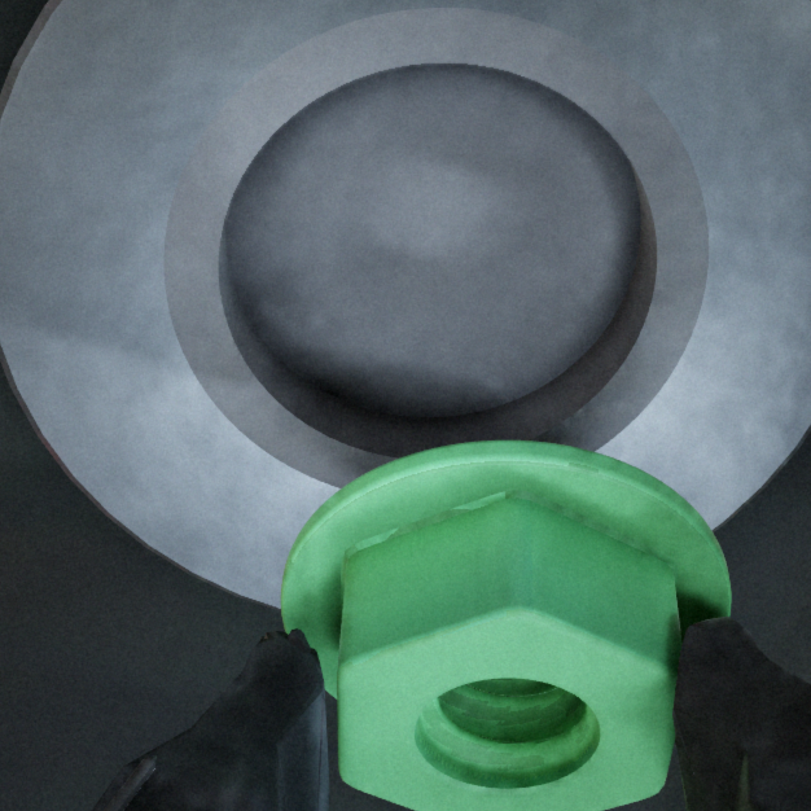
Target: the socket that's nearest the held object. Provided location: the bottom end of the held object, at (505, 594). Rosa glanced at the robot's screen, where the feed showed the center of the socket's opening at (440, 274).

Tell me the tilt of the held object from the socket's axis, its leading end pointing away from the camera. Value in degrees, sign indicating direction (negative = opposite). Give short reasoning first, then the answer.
Leading end at (505, 594)
10 mm back along its center line: (506, 705)
If it were straight, that would be at (519, 684)
The difference has a component of 21.8 px further from the camera
At about 10.83 px/mm, that's 21.8 / 10.83 = 2.0 mm
Its back end leans asin(2.0 / 10) = 12° that way, so its leading end points nearer to the camera
Answer: -12
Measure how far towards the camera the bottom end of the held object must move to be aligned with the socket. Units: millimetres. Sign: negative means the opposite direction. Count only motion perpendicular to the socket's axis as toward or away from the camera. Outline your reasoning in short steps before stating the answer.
Leading end at (505, 594), socket at (440, 274)
Gap along the axis ≈ 22.1 mm
Pushed straight in, it lands at (480, 440)
Its miss has a component of 170.7 px further from the camera
Scale that way ≈ 9.81 px/mm
Offset = 170.7 / 9.81 = 17.4 mm
Answer: +17.4
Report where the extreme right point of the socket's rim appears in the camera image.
(656, 241)
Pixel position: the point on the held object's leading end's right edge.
(728, 580)
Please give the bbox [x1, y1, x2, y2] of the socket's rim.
[219, 63, 657, 459]
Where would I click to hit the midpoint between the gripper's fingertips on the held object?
(492, 641)
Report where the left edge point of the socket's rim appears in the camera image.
(222, 307)
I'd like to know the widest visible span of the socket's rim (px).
439 px
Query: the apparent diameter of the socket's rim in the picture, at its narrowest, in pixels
394 px
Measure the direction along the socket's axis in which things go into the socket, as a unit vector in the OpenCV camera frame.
[-0.08, -0.41, 0.91]
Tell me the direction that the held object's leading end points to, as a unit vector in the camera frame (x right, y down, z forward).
[0.01, -0.60, 0.80]
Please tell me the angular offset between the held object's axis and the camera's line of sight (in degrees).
51 degrees
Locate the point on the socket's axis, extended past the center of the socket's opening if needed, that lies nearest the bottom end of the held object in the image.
(458, 406)
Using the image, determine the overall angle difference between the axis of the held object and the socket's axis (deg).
13 degrees
